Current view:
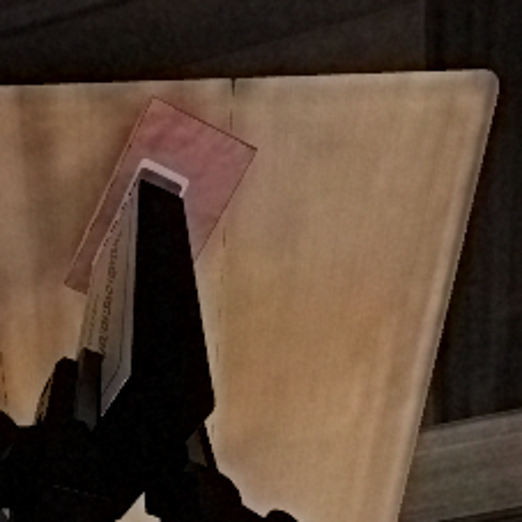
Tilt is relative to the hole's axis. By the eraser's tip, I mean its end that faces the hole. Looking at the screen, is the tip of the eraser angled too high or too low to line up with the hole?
Too high
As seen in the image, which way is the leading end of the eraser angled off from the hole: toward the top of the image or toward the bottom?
top
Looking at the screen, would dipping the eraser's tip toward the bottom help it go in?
Yes
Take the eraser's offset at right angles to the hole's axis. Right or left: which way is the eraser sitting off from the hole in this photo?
left
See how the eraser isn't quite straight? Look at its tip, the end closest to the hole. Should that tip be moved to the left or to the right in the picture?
Left
